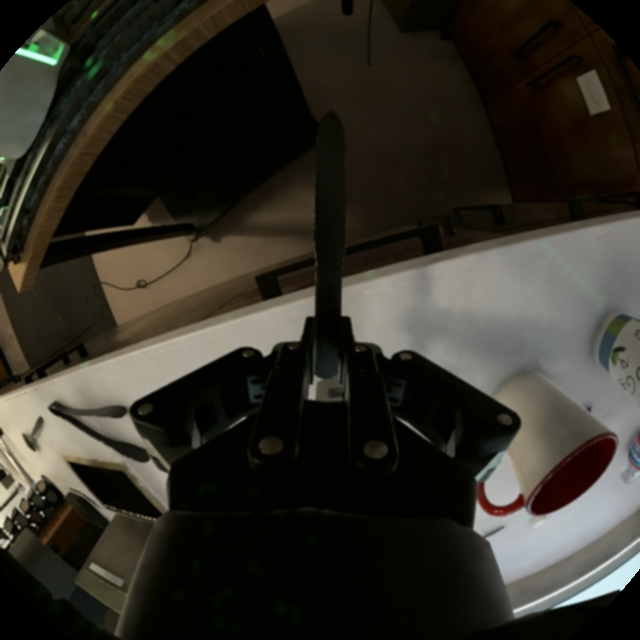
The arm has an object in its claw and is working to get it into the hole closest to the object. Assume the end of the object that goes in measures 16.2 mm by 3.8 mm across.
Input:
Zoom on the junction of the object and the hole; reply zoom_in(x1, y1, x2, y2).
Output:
zoom_in(230, 280, 380, 430)
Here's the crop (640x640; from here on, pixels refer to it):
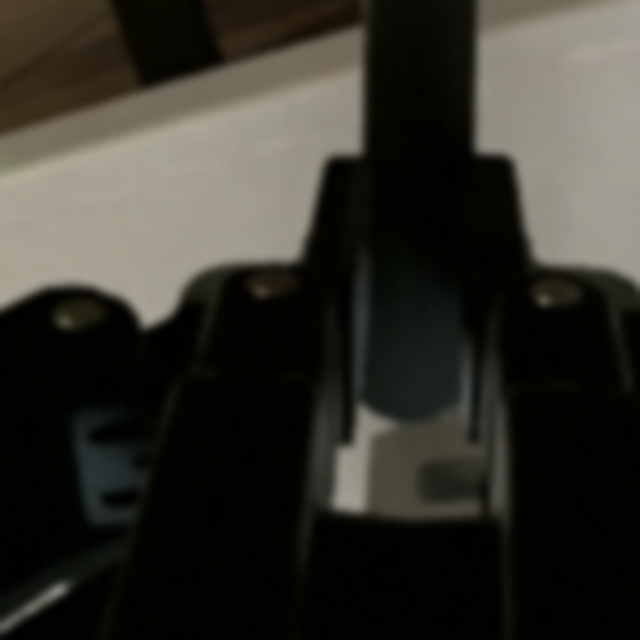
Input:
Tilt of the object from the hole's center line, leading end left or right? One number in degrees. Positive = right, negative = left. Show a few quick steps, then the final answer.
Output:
Leading end at (411, 422)
50 mm back along its center line: (421, 78)
If it were straight, that would be at (344, 128)
The difference has a component of 86.2 px right
At about 8.11 px/mm, that's 86.2 / 8.11 = 10.6 mm
Its tail end leans asin(10.6 / 50) = 12° that way, so its leading end points left
Answer: -12
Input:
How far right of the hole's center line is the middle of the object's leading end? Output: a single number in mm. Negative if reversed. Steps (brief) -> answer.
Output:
Leading end at (411, 422), hole at (485, 477)
Gap along the axis ≈ 13.4 mm
Pushed straight in, it lands at (425, 483)
Its miss has a component of 59.9 px left
Scale that way ≈ 6.67 px/mm
Offset = 59.9 / 6.67 = 9.0 mm
Answer: -9.0
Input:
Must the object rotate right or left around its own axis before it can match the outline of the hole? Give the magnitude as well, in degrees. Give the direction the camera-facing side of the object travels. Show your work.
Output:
Across its leading end, its midline runs from (376, 424) to (446, 421)
Matched to the hole, that would run from (376, 420) to (446, 424)
So it's rolled about 11° right
Answer: 11° left
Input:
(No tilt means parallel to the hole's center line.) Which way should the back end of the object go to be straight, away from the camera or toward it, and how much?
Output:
Toward the camera, 16 degrees.
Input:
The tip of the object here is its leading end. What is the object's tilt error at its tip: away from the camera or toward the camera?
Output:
The tip is off by 16° toward the camera.
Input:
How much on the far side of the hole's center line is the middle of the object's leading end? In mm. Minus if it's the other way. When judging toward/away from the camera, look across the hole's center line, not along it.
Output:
1.3
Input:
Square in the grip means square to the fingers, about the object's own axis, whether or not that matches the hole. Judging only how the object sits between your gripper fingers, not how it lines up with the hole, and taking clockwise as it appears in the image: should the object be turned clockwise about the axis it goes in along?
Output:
Yes
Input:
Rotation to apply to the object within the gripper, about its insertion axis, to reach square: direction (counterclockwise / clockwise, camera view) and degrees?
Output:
clockwise, 9°
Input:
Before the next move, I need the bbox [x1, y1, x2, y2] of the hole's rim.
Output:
[415, 450, 556, 503]
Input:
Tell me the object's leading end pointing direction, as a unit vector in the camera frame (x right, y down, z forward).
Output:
[-0.02, 0.96, 0.29]
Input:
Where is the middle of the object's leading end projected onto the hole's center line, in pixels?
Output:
(474, 416)
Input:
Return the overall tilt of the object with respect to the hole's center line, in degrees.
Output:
20
